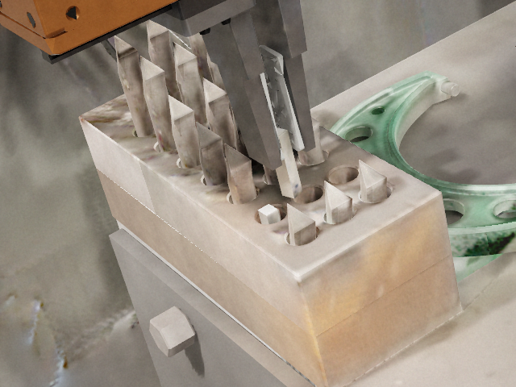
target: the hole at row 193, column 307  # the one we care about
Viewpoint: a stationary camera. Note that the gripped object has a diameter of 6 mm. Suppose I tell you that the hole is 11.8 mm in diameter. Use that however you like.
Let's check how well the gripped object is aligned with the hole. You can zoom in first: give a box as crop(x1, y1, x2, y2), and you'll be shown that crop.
crop(250, 120, 370, 240)
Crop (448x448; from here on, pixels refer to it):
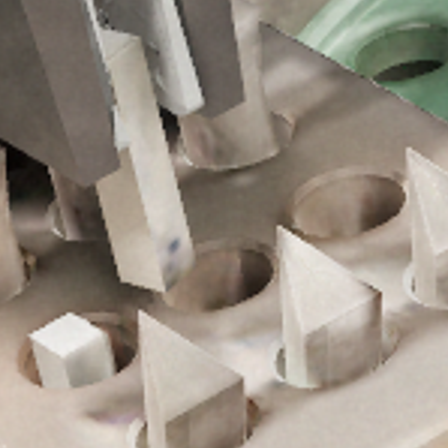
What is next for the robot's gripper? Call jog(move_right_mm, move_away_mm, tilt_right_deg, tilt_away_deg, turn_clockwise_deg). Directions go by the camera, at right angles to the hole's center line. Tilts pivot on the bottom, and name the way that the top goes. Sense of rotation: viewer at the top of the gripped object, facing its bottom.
jog(5.2, 3.2, 0, -1, 0)
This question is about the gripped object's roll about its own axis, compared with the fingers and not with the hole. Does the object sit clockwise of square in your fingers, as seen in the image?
No
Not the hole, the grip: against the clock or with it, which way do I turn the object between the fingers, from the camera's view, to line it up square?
with
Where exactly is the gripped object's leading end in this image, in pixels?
(161, 271)
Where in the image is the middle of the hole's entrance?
(216, 274)
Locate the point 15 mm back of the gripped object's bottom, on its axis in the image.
(129, 143)
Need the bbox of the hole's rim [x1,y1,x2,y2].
[158, 241, 273, 308]
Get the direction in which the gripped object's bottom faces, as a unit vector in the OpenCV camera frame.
[0.23, 0.84, 0.50]
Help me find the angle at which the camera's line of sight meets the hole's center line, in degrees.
58.0
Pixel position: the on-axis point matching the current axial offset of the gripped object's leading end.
(208, 242)
